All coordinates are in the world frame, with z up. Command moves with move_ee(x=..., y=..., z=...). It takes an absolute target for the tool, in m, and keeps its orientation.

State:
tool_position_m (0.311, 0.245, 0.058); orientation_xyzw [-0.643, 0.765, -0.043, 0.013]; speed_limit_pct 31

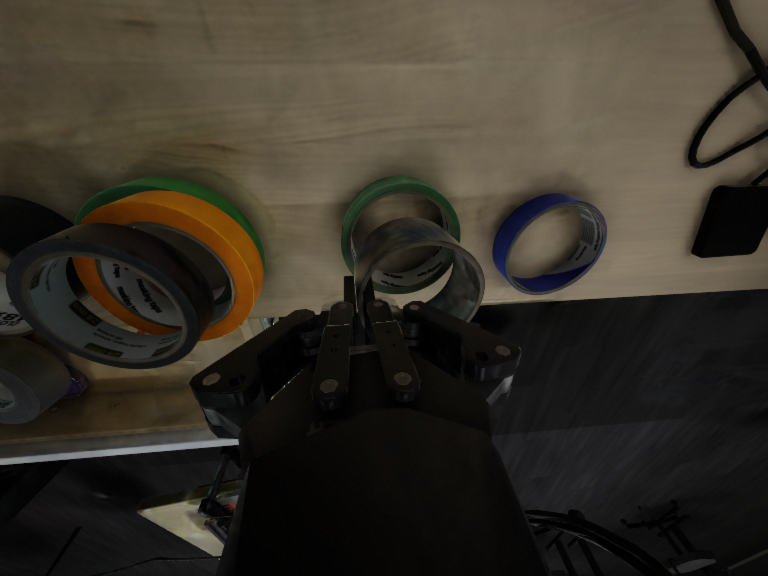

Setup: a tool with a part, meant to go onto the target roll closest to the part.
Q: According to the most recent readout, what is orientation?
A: [-0.643, 0.765, -0.043, 0.013]

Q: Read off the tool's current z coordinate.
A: 0.058 m

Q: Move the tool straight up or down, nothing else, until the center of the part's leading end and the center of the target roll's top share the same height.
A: move_ee(x=0.311, y=0.245, z=0.051)
